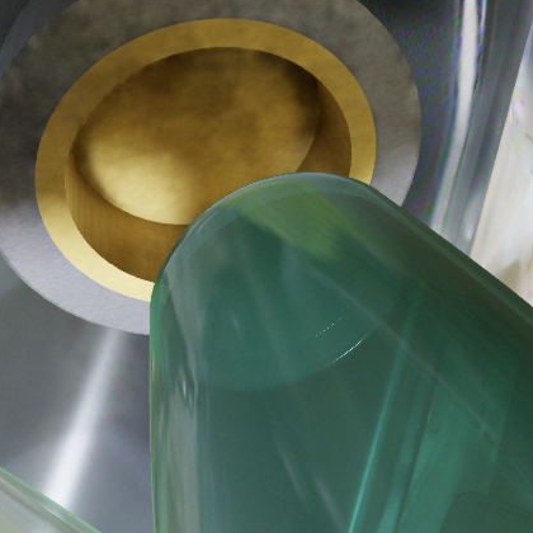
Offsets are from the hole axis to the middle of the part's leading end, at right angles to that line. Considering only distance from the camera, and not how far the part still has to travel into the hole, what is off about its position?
It is too far from the camera
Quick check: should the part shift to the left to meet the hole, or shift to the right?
It should shift to the left.
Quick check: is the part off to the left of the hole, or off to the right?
It's off to the right.
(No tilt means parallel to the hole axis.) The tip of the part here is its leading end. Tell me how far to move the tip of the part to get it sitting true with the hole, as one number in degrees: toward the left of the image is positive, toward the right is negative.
-6°
